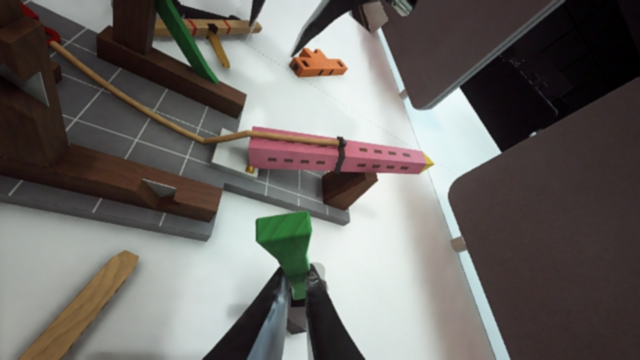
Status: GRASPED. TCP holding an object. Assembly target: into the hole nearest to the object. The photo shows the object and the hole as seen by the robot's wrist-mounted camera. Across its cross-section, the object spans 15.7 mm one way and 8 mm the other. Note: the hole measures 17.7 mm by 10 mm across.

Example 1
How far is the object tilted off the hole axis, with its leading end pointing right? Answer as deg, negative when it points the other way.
0

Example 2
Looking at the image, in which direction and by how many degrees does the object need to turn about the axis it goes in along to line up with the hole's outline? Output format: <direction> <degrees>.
clockwise 7

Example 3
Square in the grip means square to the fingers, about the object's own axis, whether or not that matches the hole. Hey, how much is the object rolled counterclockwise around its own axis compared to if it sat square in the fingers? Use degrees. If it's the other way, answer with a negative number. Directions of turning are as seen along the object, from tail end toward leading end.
7

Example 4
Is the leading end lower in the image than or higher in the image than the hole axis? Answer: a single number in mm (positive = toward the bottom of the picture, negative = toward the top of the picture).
-2.5

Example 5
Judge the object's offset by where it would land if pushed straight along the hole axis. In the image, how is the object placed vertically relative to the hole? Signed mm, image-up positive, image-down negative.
+2.5 mm

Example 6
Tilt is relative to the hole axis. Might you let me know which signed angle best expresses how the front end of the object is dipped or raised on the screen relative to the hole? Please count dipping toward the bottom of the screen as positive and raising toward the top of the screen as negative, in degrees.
+2°

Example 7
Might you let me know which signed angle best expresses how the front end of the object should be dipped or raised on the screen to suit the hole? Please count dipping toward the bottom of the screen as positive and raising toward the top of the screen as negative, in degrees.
-2°

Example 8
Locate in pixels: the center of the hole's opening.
(303,297)

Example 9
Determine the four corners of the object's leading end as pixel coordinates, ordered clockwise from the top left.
(291,285), (318,280), (321,295), (293,300)

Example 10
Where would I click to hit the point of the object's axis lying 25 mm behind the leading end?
(302,279)

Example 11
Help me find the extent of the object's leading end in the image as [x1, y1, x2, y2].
[291, 280, 321, 300]

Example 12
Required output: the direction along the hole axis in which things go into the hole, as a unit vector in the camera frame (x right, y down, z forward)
[0.03, 0.56, 0.83]

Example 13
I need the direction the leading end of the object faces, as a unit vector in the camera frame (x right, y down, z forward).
[0.03, 0.58, 0.81]

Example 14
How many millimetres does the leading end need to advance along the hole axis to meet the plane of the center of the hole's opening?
Can't tell exactly when looking along the axis: probably 0 to 12 mm. A look from the side would help.

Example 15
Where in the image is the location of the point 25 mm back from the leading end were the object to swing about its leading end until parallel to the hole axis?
(302,280)

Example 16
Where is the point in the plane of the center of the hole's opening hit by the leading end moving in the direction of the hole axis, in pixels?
(306,292)
